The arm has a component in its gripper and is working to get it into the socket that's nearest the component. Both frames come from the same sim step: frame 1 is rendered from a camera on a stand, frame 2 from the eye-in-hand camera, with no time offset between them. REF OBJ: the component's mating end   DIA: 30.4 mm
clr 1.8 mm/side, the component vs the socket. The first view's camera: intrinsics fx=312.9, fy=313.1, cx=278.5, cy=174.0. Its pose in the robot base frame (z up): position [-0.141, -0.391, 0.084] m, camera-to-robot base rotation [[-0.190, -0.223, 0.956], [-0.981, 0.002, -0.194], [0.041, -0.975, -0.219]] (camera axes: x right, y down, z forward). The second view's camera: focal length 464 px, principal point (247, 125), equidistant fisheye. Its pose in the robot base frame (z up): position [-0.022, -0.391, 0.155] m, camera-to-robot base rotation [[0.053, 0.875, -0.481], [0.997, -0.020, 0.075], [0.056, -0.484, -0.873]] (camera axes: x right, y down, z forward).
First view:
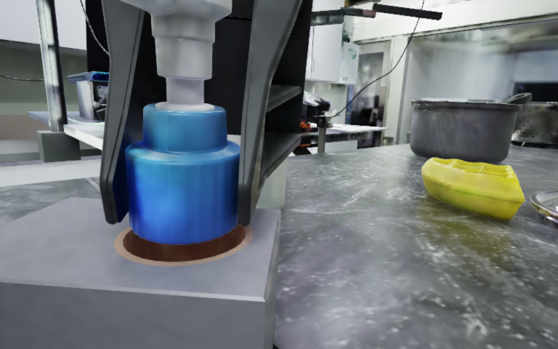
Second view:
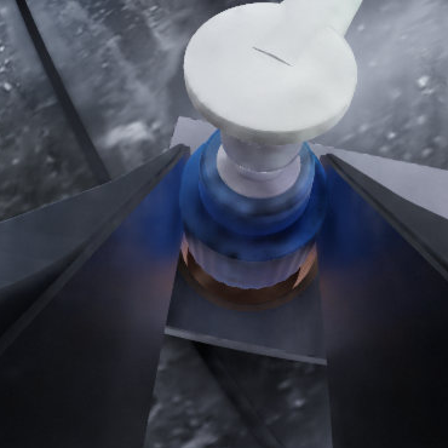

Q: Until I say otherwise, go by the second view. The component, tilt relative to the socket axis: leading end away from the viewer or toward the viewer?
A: toward

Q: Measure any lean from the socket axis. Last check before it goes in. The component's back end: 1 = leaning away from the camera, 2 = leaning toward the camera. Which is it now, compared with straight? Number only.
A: 1

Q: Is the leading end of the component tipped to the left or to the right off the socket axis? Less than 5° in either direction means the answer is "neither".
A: neither

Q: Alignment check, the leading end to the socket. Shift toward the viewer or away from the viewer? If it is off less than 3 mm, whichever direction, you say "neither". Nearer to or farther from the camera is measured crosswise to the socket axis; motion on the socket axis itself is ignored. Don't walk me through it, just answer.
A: neither
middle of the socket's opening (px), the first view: (187, 233)
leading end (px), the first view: (187, 218)
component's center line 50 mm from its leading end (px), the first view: (182, 28)
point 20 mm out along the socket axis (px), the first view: (186, 166)
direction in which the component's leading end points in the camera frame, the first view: [-0.07, 0.95, 0.32]
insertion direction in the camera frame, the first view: [-0.04, 0.97, 0.22]
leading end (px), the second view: (250, 228)
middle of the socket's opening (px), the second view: (249, 234)
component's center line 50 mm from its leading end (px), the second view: (268, 92)
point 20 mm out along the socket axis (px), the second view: (255, 208)
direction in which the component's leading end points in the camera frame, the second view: [-0.04, 0.57, 0.82]
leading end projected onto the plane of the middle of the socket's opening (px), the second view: (249, 233)
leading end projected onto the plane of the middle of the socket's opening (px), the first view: (188, 233)
